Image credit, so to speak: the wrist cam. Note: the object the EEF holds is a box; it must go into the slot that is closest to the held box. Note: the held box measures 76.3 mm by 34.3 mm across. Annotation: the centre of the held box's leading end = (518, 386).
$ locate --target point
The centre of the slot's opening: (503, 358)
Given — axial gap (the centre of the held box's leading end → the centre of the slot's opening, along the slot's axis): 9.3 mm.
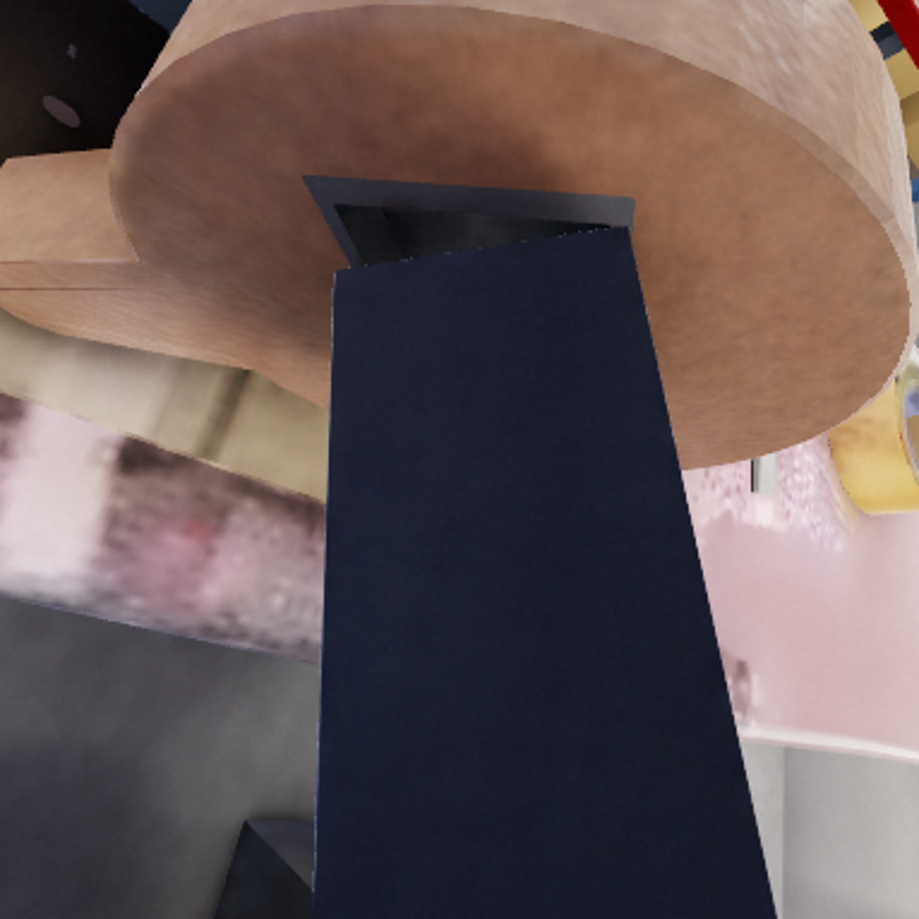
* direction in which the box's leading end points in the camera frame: [-0.10, -0.91, 0.41]
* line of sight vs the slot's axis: 63.3°
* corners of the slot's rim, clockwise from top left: (332, 203), (613, 224), (597, 444), (448, 425)
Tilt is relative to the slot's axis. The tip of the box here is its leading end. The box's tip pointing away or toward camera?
away
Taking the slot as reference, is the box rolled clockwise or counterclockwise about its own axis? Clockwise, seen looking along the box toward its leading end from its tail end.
counterclockwise
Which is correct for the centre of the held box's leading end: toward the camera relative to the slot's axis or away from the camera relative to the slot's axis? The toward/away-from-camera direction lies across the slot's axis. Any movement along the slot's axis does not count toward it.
toward
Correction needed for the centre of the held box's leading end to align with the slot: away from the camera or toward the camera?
away
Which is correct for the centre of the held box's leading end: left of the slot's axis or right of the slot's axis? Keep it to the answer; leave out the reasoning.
right
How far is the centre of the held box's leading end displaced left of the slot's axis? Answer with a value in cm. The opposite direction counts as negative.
-0.37
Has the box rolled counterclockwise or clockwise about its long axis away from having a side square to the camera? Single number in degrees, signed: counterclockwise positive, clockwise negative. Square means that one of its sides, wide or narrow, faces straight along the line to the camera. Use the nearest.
4.3
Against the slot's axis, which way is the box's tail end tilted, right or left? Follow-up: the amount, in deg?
right, 15.2°
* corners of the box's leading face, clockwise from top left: (331, 268), (628, 222), (614, 446), (464, 466)
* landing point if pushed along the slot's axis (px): (527, 339)
